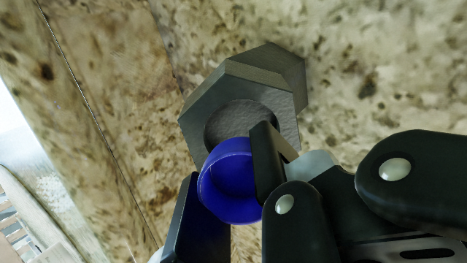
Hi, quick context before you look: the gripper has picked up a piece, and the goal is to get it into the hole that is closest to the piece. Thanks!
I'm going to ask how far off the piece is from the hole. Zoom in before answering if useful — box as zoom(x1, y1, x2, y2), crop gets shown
zoom(150, 50, 300, 200)
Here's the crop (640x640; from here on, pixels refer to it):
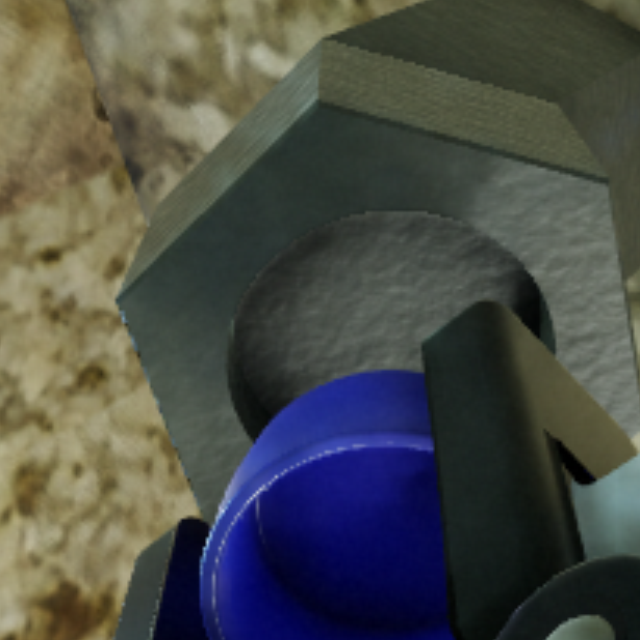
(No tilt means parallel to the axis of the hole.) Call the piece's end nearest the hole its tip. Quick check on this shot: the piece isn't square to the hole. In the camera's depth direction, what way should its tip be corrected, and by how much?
Toward the camera, 4.2°
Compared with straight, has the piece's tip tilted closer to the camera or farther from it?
Farther from the camera.
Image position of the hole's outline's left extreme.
(223, 381)
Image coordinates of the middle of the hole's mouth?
(391, 368)
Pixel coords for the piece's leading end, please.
(391, 502)
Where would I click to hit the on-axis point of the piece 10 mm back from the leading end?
(389, 566)
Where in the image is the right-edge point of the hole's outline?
(559, 355)
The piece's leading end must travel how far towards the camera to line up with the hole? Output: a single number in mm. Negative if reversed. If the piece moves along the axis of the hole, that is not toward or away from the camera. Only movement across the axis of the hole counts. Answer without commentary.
4
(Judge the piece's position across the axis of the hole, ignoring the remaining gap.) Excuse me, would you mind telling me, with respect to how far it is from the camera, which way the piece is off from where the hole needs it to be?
Too far from the camera
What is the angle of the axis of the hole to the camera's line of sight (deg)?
28.7
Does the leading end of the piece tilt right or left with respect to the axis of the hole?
right
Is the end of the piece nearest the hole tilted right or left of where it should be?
right
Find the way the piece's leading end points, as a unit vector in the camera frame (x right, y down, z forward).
[0.05, -0.40, 0.92]
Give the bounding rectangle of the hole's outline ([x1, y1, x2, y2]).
[226, 210, 556, 505]
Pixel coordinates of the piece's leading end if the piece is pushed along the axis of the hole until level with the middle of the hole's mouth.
(383, 398)
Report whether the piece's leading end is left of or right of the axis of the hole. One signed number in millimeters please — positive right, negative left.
-1
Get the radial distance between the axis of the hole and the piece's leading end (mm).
4
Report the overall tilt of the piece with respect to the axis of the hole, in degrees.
5.2
